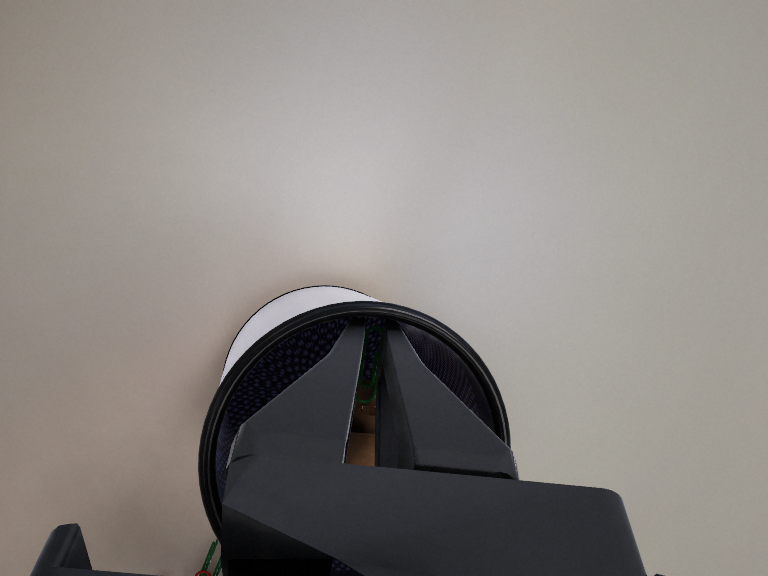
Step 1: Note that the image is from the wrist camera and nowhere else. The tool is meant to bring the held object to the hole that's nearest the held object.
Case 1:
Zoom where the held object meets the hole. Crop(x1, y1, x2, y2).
crop(300, 300, 440, 440)
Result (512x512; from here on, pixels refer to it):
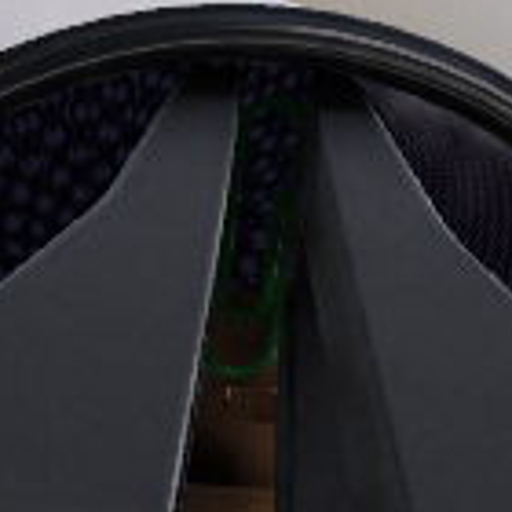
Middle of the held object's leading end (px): (232, 377)
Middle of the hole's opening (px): (292, 407)
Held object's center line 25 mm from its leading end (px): (265, 121)
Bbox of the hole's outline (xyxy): [224, 385, 361, 429]
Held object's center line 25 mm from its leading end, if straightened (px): (258, 118)
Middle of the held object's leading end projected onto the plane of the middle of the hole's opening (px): (229, 400)
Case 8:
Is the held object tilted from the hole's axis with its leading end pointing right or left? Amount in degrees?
Left, 1°
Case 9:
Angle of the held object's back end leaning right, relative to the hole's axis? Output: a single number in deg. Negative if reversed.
1
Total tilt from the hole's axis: 1°
